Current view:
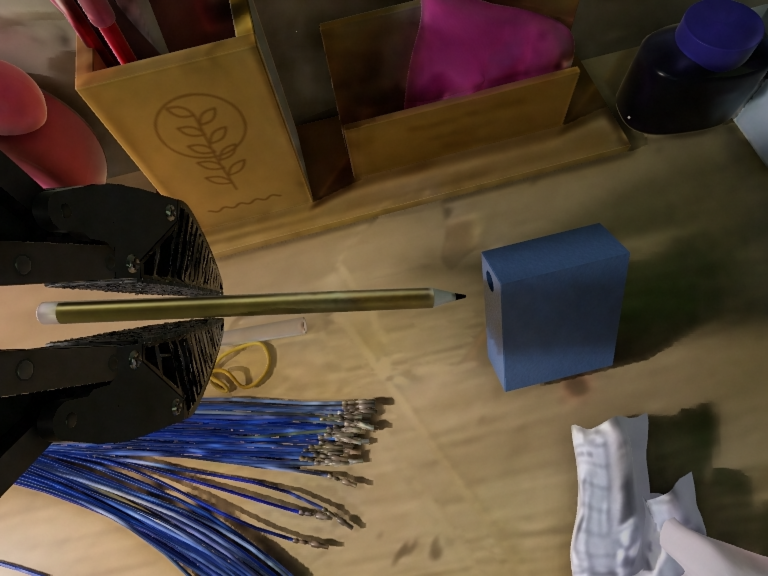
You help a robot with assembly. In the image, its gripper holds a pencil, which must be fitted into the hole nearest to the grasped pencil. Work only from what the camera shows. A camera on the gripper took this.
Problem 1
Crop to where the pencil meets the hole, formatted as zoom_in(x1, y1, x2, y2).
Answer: zoom_in(400, 230, 530, 360)
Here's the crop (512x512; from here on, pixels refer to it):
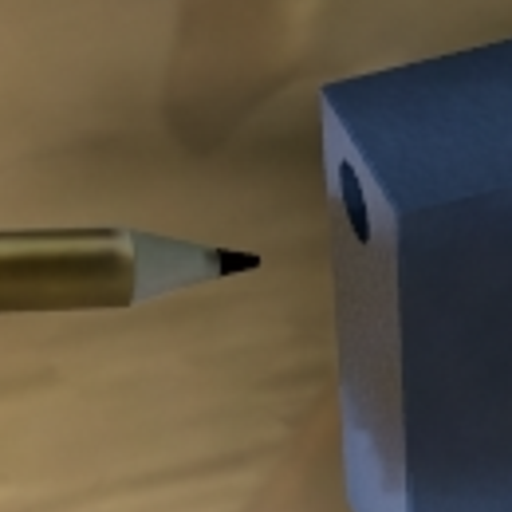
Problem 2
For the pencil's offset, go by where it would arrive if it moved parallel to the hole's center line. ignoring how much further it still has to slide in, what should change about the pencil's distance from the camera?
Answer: make it farther
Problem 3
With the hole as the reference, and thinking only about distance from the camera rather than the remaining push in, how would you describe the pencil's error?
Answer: Closer to the camera than the target
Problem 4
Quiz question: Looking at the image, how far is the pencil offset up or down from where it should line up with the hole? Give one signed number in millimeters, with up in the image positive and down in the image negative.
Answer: -4 mm
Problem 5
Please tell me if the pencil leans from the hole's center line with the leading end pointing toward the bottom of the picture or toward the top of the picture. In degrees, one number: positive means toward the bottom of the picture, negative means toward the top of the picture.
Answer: 11
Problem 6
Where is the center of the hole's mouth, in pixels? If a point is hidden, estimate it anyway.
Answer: (354,201)
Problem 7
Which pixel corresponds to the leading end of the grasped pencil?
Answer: (262,261)
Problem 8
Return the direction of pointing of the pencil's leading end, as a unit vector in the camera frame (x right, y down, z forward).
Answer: [0.99, -0.04, 0.11]
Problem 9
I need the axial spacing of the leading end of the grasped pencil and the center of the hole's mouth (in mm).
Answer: 12 mm
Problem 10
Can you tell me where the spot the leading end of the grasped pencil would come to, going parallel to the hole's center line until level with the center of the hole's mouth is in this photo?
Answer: (372,233)
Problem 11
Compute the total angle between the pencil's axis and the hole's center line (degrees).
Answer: 13 deg
